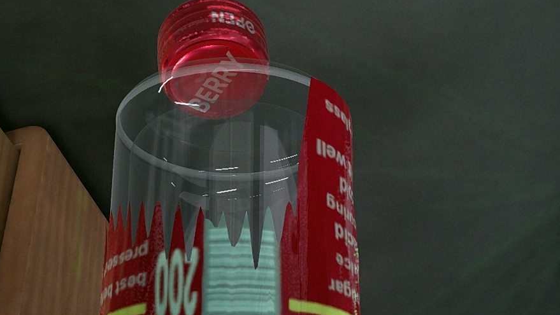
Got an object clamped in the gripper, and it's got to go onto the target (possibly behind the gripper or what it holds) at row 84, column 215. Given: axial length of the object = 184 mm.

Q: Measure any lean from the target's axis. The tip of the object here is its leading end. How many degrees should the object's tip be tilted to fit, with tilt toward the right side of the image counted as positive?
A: -6°
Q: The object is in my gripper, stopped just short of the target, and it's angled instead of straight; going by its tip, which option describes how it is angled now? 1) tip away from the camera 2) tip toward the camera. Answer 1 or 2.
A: 2
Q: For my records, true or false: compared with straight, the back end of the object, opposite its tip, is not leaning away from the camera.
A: False
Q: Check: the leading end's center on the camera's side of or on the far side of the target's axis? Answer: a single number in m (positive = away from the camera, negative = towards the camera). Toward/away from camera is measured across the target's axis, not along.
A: -0.0001
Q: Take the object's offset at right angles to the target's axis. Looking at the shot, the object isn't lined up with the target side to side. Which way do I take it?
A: Left
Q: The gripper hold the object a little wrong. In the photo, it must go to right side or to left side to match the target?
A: Left side
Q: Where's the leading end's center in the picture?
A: (234, 113)
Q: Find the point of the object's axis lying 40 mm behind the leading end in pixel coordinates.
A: (231, 278)
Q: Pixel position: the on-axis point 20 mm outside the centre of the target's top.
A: (220, 140)
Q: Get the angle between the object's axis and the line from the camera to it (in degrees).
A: 60 degrees
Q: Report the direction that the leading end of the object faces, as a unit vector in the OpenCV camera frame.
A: [-0.01, -0.90, 0.44]
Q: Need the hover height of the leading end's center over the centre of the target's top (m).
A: 0.0112 m
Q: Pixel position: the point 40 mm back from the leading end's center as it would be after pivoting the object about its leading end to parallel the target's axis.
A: (248, 249)
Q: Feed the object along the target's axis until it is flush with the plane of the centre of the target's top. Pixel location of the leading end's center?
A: (230, 82)
